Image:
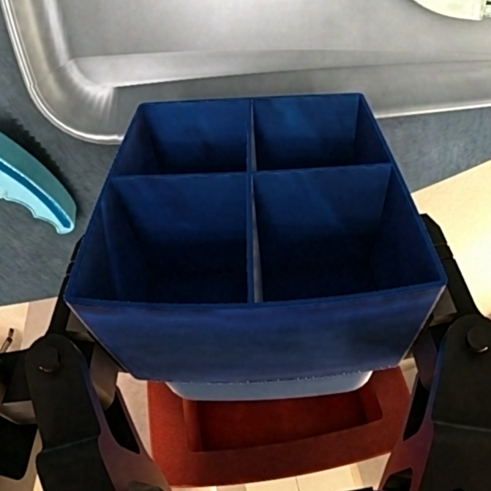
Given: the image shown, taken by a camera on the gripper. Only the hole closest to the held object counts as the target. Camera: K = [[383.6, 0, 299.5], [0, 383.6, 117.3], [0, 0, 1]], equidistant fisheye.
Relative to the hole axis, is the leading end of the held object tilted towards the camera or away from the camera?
Towards
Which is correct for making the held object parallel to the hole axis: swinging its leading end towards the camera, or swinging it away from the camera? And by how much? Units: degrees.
4° away
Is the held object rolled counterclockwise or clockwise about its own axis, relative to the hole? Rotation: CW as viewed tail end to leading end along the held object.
Clockwise
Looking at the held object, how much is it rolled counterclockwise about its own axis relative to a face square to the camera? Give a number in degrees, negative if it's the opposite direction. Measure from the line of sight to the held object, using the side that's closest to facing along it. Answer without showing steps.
-4
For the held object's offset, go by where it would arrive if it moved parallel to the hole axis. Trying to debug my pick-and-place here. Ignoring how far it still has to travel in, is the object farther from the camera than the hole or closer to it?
Farther
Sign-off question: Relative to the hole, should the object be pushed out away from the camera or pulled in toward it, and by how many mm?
In toward the camera, 8.6 mm
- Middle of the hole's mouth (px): [269, 356]
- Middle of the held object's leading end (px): [264, 311]
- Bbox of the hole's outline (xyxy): [175, 268, 384, 452]
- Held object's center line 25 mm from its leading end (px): [259, 268]
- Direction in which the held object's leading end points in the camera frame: [-0.01, 0.84, 0.54]
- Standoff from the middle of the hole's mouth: 21.6 mm
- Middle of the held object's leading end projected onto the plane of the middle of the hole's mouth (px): [267, 335]
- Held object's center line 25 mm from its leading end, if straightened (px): [260, 273]
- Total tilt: 4°
